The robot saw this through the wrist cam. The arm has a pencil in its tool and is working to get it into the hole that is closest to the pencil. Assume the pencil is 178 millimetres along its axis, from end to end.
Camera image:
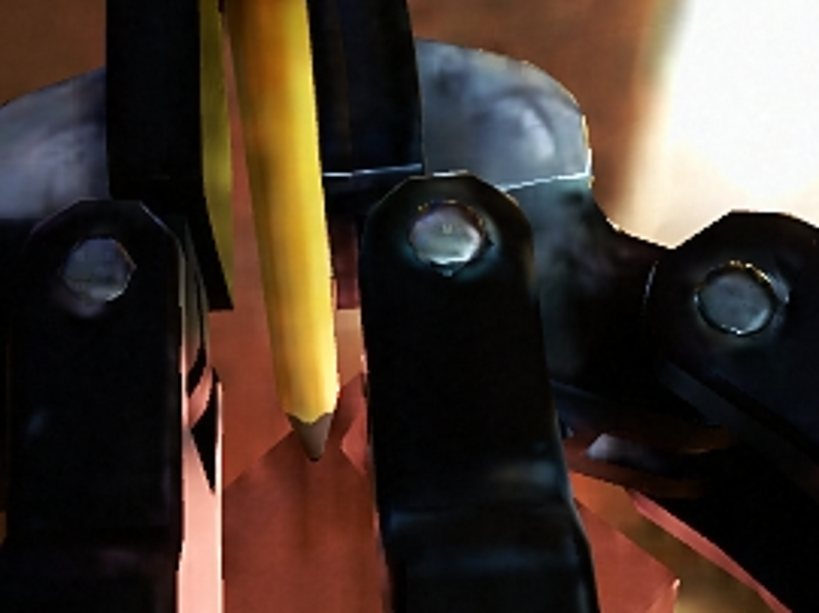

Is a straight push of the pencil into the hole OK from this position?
Not yet. Tilt the pencil's back end 5° away from the camera, pivoting on its leading end. Shift the pencil 9.6 mm right and 1.9 mm away from the camera. Then slide it straight in.

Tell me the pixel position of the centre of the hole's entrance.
x=387, y=442

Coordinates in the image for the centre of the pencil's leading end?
x=314, y=457

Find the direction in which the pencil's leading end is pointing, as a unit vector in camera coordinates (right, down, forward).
[0.10, 0.59, 0.80]

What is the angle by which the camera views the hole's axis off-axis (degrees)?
33

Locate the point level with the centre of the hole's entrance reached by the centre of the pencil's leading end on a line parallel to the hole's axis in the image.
x=315, y=462

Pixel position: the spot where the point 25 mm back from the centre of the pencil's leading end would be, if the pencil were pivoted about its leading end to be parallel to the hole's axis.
x=298, y=342
